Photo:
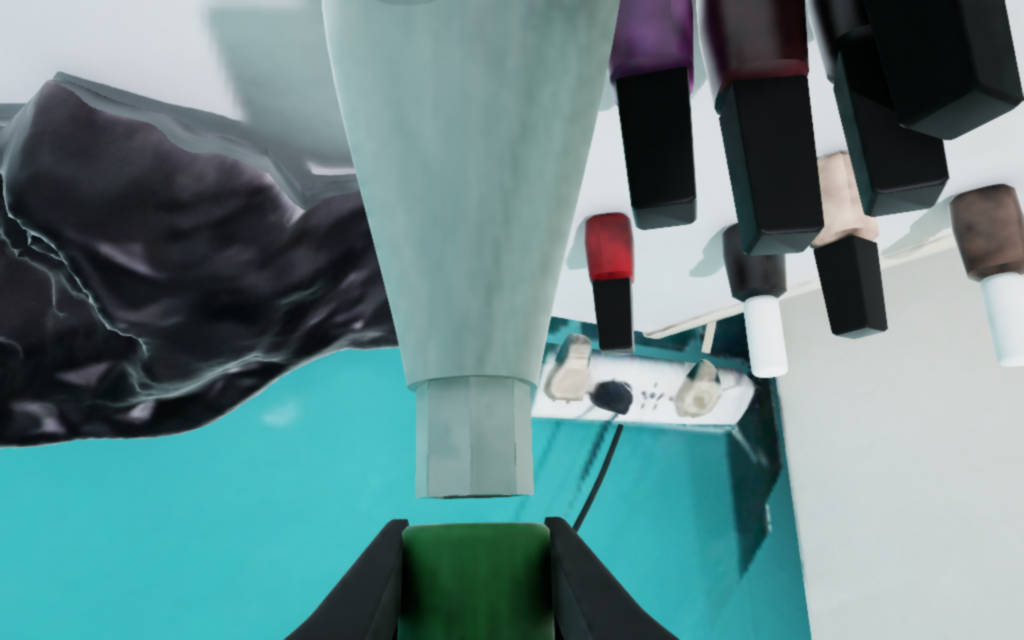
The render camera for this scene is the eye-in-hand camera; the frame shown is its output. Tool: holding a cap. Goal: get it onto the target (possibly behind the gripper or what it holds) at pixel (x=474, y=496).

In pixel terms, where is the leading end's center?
(476, 524)
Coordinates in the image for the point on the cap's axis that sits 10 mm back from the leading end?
(476, 594)
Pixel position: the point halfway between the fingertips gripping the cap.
(476, 547)
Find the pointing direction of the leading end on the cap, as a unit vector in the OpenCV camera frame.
[-0.02, -0.95, 0.31]
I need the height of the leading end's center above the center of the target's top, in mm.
4
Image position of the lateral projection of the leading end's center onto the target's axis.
(474, 524)
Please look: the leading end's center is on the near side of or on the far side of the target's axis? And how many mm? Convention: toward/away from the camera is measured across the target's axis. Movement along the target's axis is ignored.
Unclear from this view: probably between 12 mm to the near side and 6 mm to the far side. I'd look again from closer, or from another side.
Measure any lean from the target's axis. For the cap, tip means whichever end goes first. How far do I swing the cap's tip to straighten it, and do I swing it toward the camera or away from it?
2°, toward the camera
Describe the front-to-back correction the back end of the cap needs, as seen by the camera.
Leaning away from the camera
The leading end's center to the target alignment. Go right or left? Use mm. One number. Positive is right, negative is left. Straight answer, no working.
0
